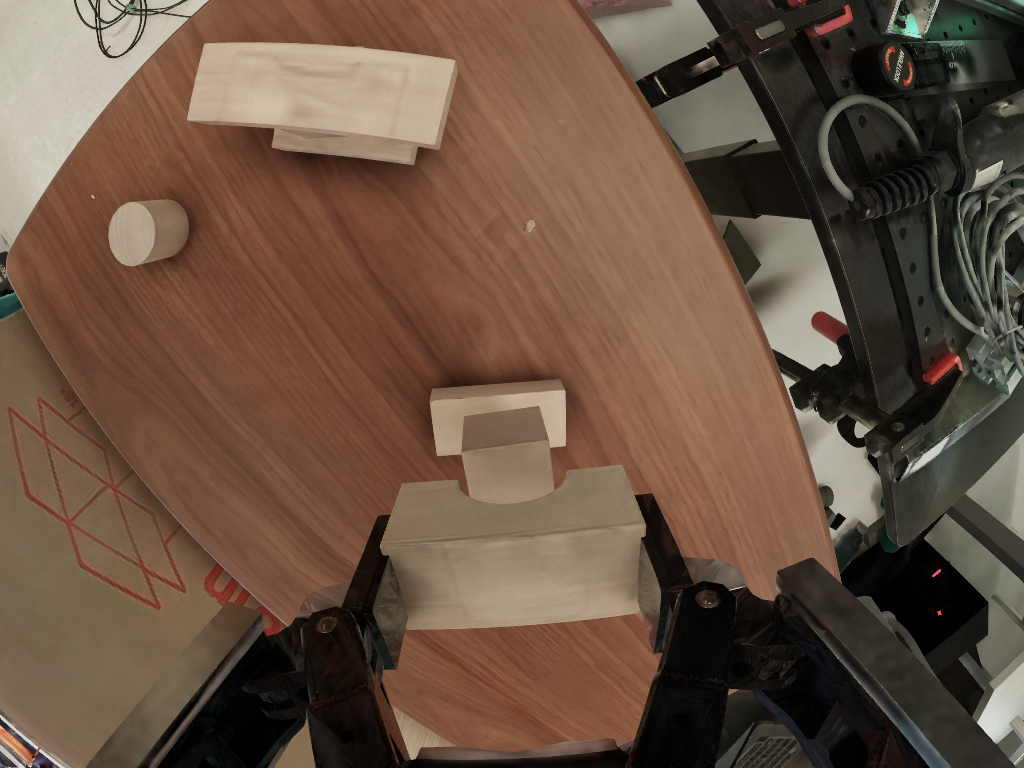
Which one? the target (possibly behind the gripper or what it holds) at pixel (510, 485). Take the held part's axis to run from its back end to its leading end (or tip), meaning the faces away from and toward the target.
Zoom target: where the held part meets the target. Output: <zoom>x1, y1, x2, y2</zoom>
<zoom>320, 350, 690, 720</zoom>
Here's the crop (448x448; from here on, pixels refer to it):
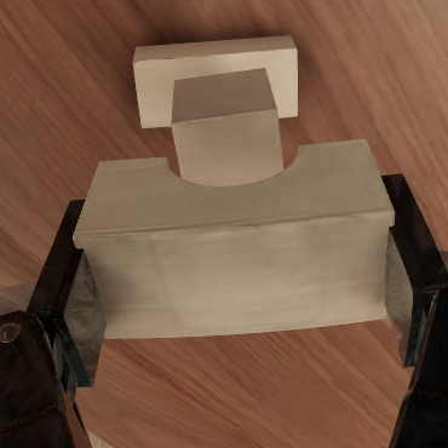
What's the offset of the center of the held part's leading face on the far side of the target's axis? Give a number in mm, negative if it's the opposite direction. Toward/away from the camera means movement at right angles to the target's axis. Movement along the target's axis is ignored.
-5.1
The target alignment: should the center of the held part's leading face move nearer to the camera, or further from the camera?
further
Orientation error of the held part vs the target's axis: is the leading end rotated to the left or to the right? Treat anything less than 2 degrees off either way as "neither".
right
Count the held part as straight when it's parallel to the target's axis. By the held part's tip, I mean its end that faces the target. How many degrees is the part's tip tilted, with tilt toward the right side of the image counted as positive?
3°
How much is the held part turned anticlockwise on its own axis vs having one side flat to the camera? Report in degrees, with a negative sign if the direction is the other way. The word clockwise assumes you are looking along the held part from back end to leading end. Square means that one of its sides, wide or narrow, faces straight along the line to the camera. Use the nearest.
4
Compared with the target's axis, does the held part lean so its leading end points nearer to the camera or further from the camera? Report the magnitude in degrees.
1 degree further
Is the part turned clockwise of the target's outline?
Yes.
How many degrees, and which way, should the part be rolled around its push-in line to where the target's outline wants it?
2° counterclockwise.
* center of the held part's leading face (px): (237,203)
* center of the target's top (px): (231,163)
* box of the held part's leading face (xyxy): [99, 137, 365, 257]
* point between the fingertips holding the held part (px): (236,212)
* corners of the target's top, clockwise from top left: (169,123), (278,108), (288,199), (187,213)
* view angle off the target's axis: 32 degrees
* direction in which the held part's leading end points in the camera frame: [0.00, -0.33, 0.94]
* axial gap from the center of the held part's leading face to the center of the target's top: 26.1 mm
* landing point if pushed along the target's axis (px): (230,147)
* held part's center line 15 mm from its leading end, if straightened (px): (241,243)
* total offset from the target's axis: 5.1 mm
